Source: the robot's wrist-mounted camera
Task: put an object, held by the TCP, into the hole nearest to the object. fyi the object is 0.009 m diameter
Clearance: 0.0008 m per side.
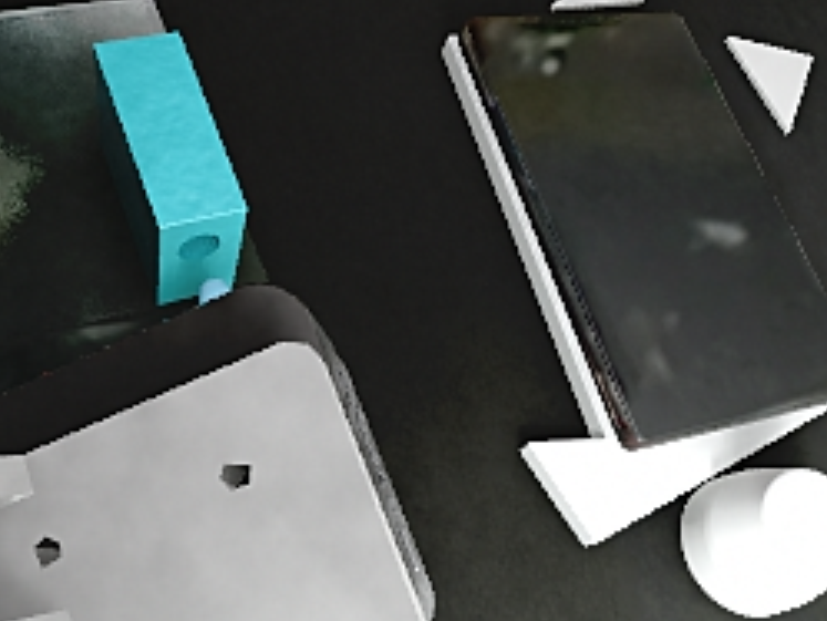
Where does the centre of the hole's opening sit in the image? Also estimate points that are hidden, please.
x=199, y=247
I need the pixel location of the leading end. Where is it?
x=211, y=286
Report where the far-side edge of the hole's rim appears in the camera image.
x=202, y=257
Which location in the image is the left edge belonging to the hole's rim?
x=178, y=254
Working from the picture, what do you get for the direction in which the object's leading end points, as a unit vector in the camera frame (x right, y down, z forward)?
[-0.35, -0.92, 0.19]
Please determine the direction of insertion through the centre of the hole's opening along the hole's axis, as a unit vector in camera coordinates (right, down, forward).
[-0.35, -0.91, 0.21]
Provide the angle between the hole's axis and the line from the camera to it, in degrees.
61
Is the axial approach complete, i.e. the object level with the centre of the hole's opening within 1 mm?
No
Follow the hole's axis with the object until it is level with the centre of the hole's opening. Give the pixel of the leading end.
x=199, y=254
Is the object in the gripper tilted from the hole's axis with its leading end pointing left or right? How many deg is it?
0°
